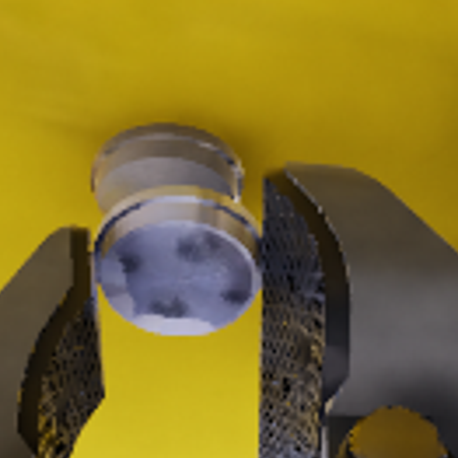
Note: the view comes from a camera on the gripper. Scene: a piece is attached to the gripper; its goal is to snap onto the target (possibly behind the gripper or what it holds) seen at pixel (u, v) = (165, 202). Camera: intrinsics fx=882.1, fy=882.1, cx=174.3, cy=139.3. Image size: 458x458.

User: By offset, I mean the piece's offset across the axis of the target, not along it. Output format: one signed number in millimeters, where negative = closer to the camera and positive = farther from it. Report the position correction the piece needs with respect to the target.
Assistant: 7

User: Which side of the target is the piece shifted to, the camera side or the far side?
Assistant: The camera side, 7 mm.

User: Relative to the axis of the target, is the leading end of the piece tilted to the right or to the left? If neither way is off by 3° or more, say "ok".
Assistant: ok

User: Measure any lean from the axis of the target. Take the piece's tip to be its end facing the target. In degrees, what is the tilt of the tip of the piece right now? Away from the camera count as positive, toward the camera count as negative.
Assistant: +12°

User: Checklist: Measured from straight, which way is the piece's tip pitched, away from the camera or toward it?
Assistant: The tip is pitched 12° away from the camera.

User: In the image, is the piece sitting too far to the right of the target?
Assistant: Yes

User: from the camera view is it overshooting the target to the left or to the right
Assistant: to the right

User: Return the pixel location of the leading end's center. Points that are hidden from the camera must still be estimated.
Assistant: (180, 250)

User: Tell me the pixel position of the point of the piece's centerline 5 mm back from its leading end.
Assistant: (179, 273)

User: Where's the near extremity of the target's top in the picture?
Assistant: (166, 156)

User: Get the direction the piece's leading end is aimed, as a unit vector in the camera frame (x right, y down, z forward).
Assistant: [0.04, -0.58, 0.82]

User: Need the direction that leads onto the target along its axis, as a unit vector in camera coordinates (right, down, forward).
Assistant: [0.02, -0.74, 0.67]

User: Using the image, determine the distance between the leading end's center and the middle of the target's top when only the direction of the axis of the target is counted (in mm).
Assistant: 14

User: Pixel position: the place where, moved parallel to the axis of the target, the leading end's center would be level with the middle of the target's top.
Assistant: (182, 178)

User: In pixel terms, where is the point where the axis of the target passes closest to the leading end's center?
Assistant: (162, 274)

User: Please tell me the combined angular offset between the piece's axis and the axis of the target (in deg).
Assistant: 12
